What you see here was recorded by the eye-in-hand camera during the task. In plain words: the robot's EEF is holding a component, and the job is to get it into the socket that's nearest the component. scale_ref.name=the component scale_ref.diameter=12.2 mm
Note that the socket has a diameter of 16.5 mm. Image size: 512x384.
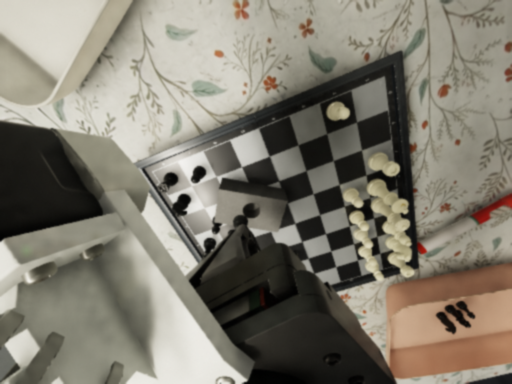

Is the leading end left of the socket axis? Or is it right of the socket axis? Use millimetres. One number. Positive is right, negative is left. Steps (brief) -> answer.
Leading end at (240, 220), socket at (251, 210)
Gap along the axis ≈ 21.9 mm
Pushed straight in, it lands at (241, 207)
Its miss has a component of 10.0 px left
Scale that way ≈ 1.09 px/mm
Offset = 10.0 / 1.09 = 9.2 mm
Answer: -9.2
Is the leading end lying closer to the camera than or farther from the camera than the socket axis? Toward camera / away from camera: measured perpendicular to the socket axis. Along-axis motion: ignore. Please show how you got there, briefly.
Leading end at (240, 220), socket at (251, 210)
Gap along the axis ≈ 21.9 mm
Pushed straight in, it lands at (241, 207)
Its miss has a component of 3.1 px closer to the camera
Scale that way ≈ 0.94 px/mm
Offset = 3.1 / 0.94 = 3.3 mm
Answer: closer
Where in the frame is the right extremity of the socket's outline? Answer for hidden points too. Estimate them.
(260, 211)
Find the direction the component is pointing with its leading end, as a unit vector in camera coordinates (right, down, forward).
[-0.02, -0.43, 0.90]
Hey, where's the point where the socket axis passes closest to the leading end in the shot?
(251, 224)
